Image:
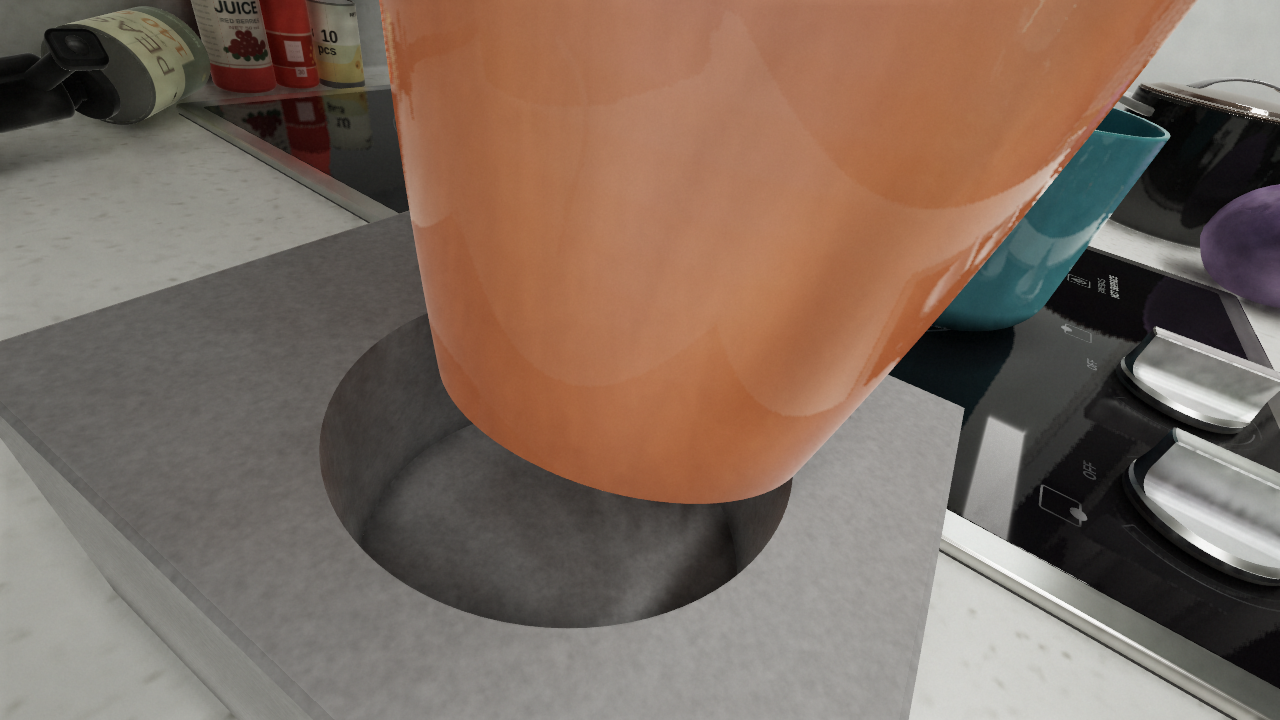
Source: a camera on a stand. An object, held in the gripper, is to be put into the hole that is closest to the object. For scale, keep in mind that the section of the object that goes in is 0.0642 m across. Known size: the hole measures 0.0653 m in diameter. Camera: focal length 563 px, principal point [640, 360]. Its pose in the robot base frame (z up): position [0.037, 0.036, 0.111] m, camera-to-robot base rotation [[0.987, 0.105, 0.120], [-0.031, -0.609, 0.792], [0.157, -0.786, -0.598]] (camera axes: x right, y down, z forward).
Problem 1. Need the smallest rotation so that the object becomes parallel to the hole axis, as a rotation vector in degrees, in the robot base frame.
[11, -6, 0]

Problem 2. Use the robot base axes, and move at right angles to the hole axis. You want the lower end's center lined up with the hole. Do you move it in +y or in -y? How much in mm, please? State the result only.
1.8 mm +y

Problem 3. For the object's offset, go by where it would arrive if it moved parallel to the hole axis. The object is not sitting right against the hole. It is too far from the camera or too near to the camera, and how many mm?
Too near to the camera, by 1.2 mm.

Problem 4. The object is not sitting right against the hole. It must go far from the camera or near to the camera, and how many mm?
Far from the camera, by 1.2 mm.

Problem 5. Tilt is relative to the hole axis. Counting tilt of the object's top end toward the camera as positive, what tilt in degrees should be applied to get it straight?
11°

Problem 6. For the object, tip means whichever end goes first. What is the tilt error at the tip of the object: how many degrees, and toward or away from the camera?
11° toward the camera

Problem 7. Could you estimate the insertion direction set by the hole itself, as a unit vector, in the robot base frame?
[0.00, 0.00, -1.00]

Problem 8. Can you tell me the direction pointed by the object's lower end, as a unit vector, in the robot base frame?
[-0.11, -0.19, -0.98]

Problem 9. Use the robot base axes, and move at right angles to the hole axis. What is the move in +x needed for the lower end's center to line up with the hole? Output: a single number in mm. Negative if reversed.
-7.2

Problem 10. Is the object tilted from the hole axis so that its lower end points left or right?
Left

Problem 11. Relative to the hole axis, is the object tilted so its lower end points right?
No

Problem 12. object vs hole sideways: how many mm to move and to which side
7.3 mm, left

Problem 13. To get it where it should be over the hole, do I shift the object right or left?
left

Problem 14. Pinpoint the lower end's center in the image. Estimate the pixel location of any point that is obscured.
[629, 382]

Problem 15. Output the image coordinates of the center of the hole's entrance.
[572, 407]

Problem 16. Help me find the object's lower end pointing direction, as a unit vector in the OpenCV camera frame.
[-0.26, 0.87, 0.42]

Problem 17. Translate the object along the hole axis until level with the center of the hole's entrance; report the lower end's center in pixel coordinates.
[621, 420]
